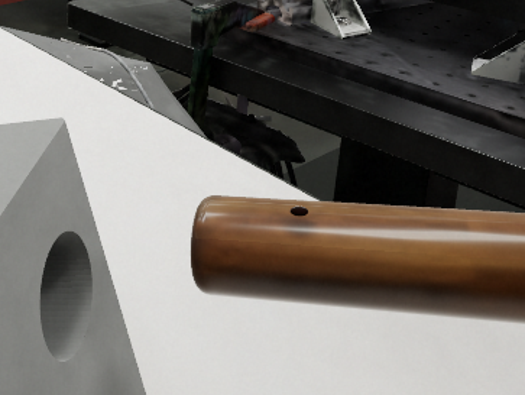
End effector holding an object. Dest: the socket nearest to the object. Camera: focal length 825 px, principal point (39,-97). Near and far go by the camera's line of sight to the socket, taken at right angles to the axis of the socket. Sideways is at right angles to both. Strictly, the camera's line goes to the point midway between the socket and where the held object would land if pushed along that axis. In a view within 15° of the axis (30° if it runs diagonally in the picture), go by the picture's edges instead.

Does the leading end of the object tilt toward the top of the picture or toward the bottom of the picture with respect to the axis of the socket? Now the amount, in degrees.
up, 6°
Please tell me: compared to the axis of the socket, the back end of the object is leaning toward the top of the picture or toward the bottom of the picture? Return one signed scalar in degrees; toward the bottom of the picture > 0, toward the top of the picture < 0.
6
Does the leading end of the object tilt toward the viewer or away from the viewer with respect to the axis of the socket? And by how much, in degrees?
toward, 4°
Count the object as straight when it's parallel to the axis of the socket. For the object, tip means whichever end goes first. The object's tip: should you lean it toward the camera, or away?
away
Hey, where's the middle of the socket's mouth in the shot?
(67,293)
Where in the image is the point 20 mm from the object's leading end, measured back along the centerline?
(336,253)
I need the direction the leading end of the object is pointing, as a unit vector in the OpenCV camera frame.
[-0.92, 0.08, 0.38]
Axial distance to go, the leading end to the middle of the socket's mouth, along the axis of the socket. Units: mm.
22 mm
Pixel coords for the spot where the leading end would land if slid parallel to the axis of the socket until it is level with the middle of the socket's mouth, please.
(60,247)
